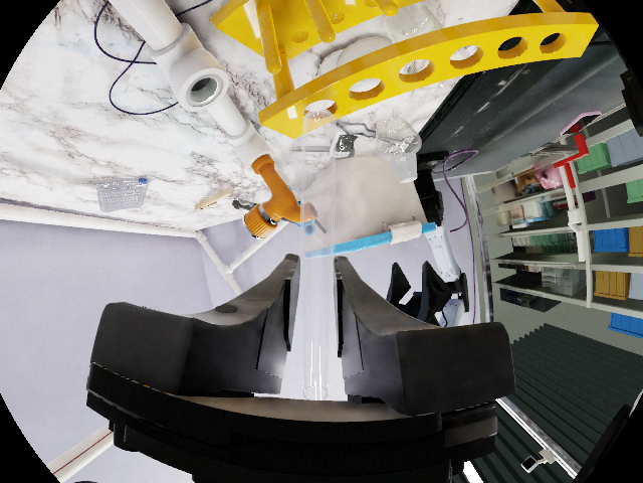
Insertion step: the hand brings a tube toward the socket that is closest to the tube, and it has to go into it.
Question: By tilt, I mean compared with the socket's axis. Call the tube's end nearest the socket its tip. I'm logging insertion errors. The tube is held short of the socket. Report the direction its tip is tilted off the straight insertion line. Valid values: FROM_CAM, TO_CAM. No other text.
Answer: TO_CAM
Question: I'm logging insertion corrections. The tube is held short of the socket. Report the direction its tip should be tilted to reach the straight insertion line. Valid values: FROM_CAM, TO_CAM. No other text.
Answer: FROM_CAM
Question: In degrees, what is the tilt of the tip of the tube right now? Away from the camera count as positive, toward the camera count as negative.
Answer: -12°
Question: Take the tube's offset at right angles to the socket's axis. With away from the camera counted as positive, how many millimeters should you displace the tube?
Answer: 9 mm
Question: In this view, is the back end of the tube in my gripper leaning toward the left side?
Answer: Yes
